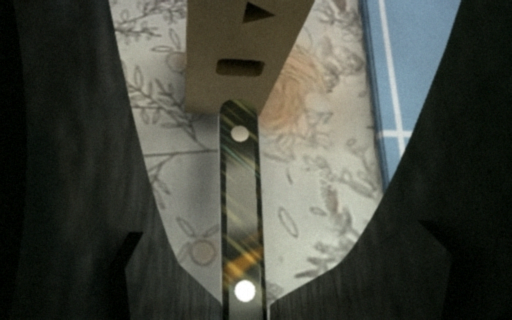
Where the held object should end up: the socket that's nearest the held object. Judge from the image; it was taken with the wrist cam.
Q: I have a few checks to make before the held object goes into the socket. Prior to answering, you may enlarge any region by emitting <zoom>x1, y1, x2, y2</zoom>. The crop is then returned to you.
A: <zoom>100, 50, 340, 290</zoom>
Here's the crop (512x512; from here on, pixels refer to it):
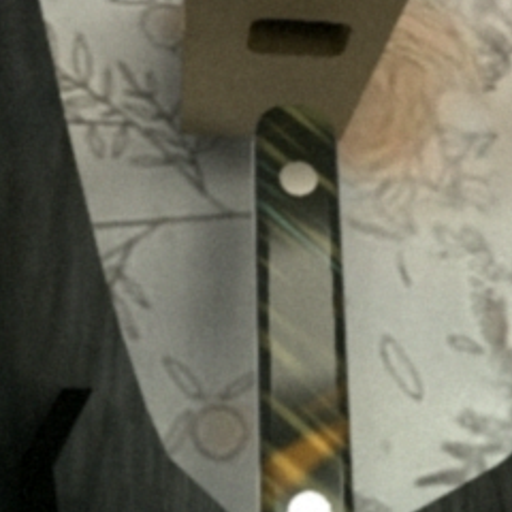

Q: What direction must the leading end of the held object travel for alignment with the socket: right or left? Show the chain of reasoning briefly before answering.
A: Leading end at (292, 115), socket at (298, 38)
Gap along the axis ≈ 9.1 mm
Pushed straight in, it lands at (291, 60)
Its miss has a component of 7.2 px left
Scale that way ≈ 6.6 px/mm
Offset = 7.2 / 6.6 = 1.1 mm
Answer: right

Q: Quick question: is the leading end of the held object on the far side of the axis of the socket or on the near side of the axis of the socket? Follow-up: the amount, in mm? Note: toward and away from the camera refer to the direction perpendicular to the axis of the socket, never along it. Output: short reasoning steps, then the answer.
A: Leading end at (292, 115), socket at (298, 38)
Gap along the axis ≈ 9.1 mm
Pushed straight in, it lands at (291, 60)
Its miss has a component of 22.2 px to the far side
Scale that way ≈ 3.08 px/mm
Offset = 22.2 / 3.08 = 7.2 mm
Answer: far side, 7.2 mm

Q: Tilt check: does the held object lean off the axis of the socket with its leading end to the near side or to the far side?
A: far side

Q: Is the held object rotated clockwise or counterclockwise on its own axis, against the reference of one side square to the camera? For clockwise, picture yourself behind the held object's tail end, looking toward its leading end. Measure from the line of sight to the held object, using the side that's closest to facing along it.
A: clockwise

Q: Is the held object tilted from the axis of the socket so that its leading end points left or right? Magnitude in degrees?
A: left, 1°

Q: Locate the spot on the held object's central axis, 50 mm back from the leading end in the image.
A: (303, 445)

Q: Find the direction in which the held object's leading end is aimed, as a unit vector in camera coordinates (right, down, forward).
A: [-0.05, -0.92, 0.40]

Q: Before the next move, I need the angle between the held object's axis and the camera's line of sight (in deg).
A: 59°

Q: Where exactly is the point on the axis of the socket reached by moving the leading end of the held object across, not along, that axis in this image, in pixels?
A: (299, 95)

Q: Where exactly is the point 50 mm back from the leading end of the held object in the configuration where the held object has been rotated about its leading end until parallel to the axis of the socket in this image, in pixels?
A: (298, 451)

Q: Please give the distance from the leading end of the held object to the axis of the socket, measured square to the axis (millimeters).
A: 7.3 mm
